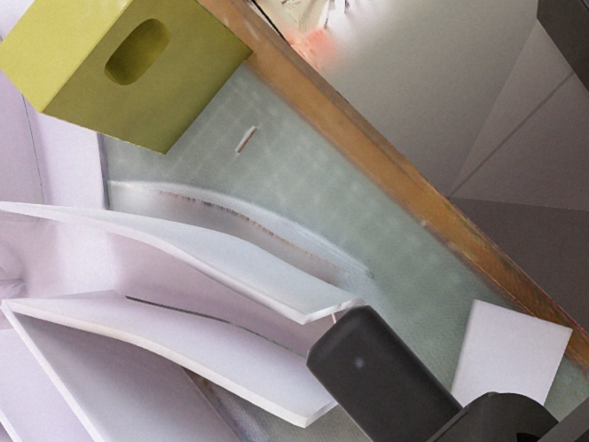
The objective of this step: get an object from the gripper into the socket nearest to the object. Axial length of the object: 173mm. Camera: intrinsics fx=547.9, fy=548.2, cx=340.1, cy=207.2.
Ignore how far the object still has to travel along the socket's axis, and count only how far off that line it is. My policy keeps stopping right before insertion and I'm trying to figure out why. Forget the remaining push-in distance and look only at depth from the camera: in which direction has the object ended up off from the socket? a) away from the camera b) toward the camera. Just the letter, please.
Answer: b
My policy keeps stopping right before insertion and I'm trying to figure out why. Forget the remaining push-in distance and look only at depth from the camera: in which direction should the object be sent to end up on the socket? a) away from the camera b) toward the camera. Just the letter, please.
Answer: a
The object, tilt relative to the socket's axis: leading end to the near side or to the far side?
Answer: Near side
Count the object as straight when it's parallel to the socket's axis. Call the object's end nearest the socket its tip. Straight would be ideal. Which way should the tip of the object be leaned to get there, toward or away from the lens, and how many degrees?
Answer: Away from the lens, 3°
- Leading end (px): [332, 328]
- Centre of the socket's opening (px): [138, 53]
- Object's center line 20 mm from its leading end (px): [382, 384]
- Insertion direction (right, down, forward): [-0.69, -0.67, 0.27]
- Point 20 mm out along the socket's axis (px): [173, 89]
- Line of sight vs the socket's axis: 50°
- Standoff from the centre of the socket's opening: 114.5 mm
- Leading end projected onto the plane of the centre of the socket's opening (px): [96, 75]
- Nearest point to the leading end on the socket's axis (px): [372, 291]
